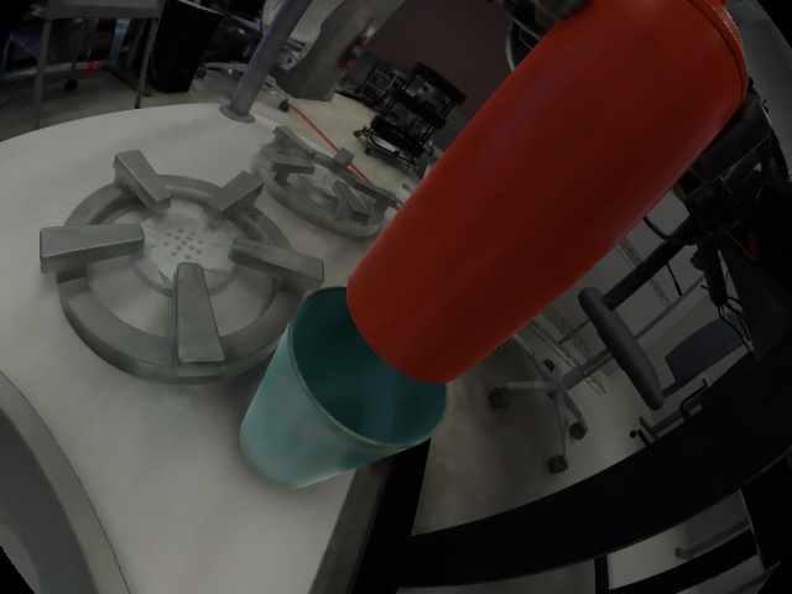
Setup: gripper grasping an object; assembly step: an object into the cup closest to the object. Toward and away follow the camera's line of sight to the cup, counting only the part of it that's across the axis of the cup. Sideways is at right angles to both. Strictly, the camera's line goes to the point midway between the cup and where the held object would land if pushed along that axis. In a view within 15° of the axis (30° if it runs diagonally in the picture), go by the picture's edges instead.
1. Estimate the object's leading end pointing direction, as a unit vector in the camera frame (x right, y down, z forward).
[-0.57, 0.63, 0.52]
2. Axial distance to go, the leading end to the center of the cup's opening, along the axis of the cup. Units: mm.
13.5 mm
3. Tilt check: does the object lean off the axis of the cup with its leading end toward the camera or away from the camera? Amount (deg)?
1° away
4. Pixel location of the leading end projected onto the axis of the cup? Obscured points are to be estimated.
[410, 326]
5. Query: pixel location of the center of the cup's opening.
[377, 357]
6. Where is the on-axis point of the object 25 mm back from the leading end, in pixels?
[485, 243]
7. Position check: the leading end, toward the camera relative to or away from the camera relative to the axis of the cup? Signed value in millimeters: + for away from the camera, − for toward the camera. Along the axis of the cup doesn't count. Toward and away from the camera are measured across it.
1.6
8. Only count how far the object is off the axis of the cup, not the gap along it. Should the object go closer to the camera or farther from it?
Closer
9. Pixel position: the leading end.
[409, 320]
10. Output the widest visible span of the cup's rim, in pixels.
179
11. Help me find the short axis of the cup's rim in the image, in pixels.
121
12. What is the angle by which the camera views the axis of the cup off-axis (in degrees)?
49
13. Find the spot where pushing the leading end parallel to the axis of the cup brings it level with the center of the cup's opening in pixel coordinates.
[377, 351]
